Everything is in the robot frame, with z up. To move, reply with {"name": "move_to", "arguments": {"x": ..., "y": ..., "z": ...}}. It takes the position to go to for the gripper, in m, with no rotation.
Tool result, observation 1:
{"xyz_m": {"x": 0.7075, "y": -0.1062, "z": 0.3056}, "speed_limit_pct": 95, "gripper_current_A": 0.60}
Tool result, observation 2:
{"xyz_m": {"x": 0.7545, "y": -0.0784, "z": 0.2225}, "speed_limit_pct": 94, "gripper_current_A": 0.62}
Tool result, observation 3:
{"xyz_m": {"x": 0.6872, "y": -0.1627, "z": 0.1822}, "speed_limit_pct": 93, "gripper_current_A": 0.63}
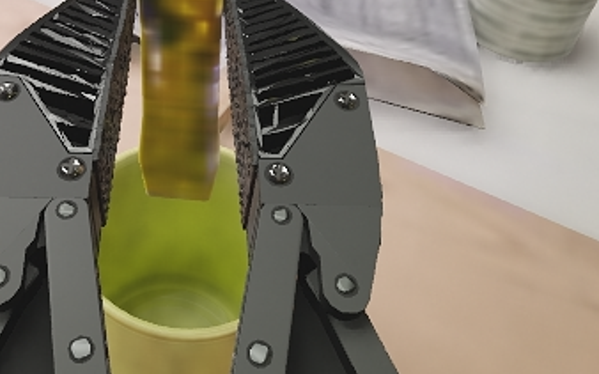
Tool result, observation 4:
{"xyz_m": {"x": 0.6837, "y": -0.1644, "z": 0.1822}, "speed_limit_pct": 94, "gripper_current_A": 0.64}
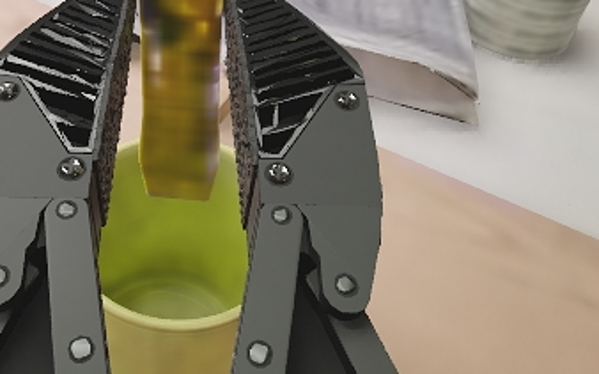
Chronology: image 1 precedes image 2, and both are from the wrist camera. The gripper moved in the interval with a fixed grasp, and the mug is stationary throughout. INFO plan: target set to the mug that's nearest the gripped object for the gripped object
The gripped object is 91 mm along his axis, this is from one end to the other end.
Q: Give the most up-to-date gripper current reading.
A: 0.64 A
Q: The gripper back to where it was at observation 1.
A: {"name": "move_to", "arguments": {"x": 0.7075, "y": -0.1062, "z": 0.3056}}
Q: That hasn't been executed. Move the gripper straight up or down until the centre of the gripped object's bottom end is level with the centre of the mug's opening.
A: {"name": "move_to", "arguments": {"x": 0.6837, "y": -0.1644, "z": 0.1798}}
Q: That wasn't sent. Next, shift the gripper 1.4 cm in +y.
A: {"name": "move_to", "arguments": {"x": 0.6837, "y": -0.1504, "z": 0.1822}}
